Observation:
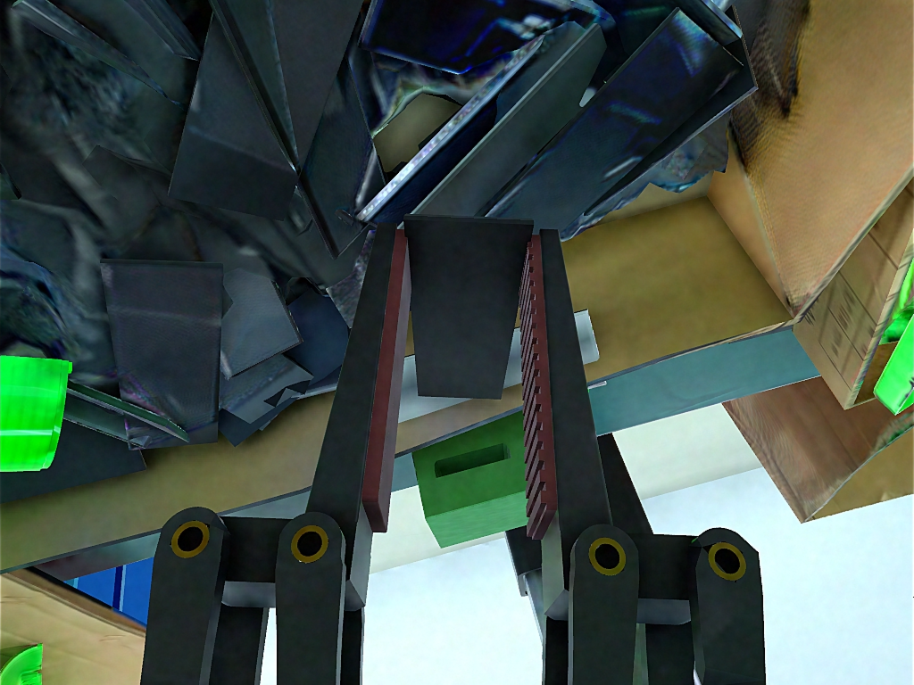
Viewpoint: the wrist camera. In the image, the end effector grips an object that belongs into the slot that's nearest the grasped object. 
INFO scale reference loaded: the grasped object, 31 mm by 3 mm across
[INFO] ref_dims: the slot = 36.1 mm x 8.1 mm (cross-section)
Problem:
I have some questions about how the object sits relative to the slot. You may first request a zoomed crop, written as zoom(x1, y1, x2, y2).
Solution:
zoom(210, 160, 600, 550)
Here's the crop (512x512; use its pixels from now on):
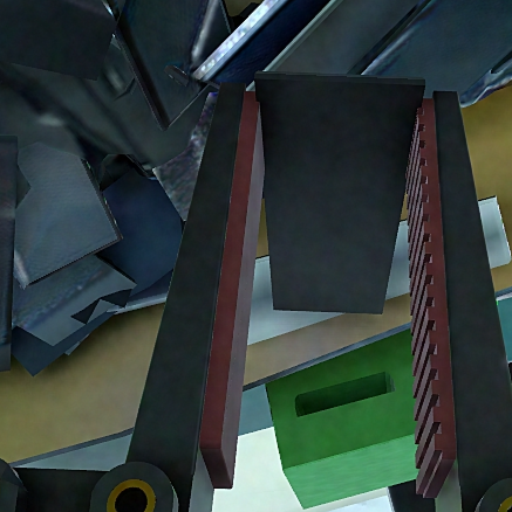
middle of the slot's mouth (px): (344,393)
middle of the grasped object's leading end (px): (328,307)
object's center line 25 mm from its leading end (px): (330,263)
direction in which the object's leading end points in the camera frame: [-0.02, 0.53, 0.85]
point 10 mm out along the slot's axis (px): (341,382)
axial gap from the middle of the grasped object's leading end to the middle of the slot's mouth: 62 mm
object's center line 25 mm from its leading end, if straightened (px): (318,263)
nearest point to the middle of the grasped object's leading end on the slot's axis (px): (326,313)
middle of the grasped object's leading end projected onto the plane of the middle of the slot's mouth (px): (345,388)
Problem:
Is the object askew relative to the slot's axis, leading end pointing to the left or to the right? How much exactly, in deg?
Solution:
left, 6.9°
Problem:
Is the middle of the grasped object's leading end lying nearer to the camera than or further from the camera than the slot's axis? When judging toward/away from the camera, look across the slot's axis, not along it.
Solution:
further
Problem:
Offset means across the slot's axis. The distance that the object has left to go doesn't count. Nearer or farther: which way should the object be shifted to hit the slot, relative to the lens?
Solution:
Nearer
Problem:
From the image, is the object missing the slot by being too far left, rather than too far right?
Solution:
No
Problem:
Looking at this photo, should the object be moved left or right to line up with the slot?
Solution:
It should be moved left.
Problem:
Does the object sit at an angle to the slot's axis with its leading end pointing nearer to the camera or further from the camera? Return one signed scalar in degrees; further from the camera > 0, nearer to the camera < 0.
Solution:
2.1
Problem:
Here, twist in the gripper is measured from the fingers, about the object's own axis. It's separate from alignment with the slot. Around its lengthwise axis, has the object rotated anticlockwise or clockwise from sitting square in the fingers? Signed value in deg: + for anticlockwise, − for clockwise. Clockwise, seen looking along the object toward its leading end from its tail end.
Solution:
0.0
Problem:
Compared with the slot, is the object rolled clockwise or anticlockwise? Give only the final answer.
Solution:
clockwise
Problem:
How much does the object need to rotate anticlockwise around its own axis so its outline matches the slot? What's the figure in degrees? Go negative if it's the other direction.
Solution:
15.4
